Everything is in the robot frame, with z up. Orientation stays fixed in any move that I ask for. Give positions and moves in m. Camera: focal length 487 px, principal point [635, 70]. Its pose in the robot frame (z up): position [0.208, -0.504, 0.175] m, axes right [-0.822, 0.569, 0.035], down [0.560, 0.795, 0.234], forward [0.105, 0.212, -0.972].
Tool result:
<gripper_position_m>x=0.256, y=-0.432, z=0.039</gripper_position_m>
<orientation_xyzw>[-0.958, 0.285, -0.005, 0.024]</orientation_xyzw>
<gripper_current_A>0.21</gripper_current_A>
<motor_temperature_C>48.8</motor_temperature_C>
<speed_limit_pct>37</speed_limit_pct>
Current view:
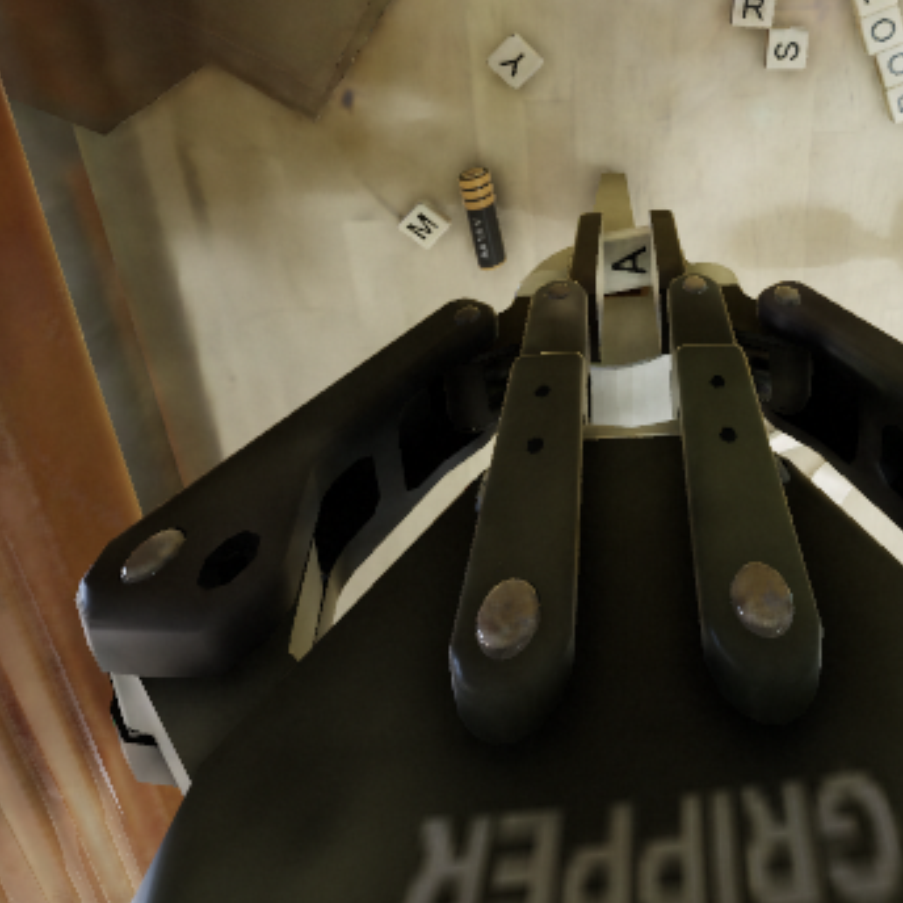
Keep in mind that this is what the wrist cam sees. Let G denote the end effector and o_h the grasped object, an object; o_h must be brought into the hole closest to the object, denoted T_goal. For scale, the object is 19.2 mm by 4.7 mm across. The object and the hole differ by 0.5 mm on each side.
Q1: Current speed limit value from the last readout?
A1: 37%
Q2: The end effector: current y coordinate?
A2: -0.432
